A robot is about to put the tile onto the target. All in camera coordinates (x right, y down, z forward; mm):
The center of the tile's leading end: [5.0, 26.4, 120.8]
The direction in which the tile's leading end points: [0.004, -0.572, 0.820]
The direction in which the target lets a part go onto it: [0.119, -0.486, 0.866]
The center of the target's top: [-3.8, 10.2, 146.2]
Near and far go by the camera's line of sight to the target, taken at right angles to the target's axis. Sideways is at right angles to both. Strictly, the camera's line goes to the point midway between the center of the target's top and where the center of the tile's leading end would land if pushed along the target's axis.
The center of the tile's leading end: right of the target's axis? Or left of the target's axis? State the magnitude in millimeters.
right, 12.5 mm
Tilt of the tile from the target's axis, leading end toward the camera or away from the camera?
toward
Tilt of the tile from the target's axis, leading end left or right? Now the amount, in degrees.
left, 7 deg
